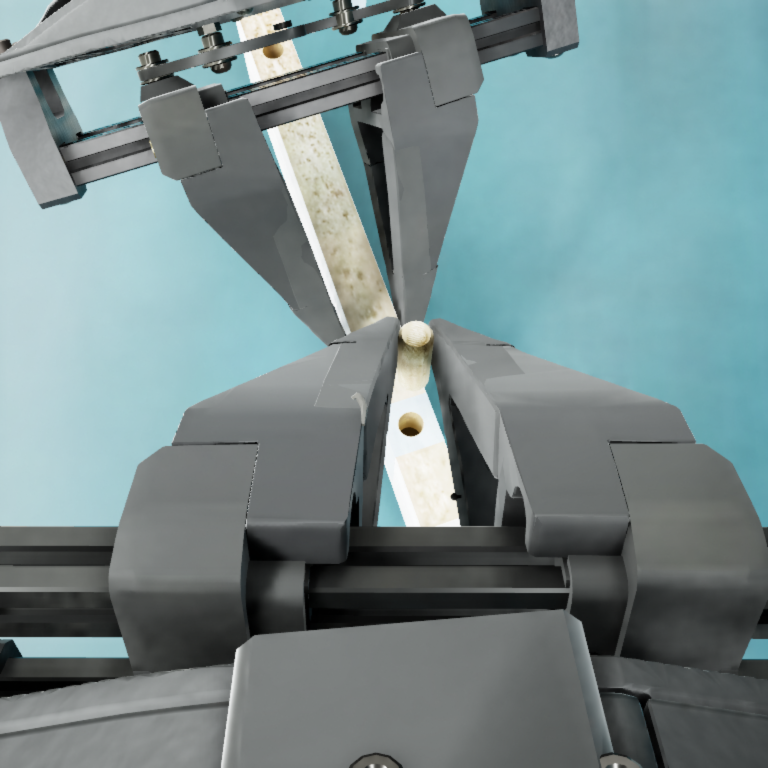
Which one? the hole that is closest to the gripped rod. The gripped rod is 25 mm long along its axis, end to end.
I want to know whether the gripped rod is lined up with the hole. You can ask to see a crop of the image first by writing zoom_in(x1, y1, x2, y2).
zoom_in(320, 300, 500, 480)
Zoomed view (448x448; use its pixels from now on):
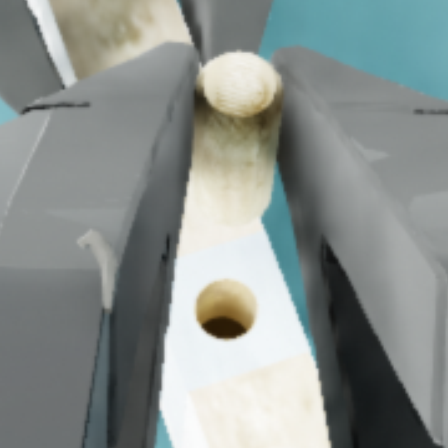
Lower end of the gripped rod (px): [230, 196]
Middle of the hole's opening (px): [226, 309]
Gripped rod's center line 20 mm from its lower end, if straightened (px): [237, 121]
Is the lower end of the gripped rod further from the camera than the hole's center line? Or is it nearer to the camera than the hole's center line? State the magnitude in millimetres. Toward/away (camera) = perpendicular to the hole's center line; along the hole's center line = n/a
Nearer, 2.4 mm
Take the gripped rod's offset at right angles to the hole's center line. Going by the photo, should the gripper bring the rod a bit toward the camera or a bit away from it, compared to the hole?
A bit away from the camera, 2.4 mm.
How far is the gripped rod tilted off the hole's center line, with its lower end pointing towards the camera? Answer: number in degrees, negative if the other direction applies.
3.9
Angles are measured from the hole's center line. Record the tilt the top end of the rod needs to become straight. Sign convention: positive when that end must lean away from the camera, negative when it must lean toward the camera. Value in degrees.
-3.9°
